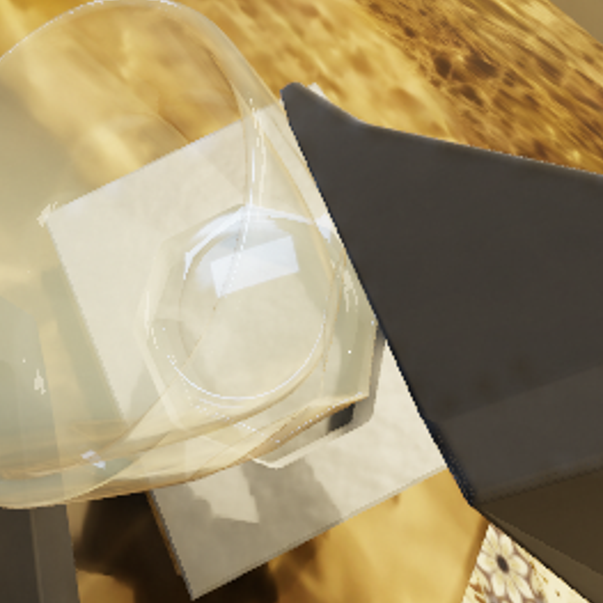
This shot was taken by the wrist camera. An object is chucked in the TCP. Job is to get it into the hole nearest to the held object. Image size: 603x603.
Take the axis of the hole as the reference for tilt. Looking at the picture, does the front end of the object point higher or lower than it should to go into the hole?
lower
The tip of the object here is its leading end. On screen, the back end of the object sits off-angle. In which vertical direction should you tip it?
Down
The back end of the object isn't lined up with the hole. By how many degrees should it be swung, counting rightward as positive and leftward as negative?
+27°
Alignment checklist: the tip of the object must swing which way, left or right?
left
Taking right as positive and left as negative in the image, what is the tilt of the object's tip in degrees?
27°
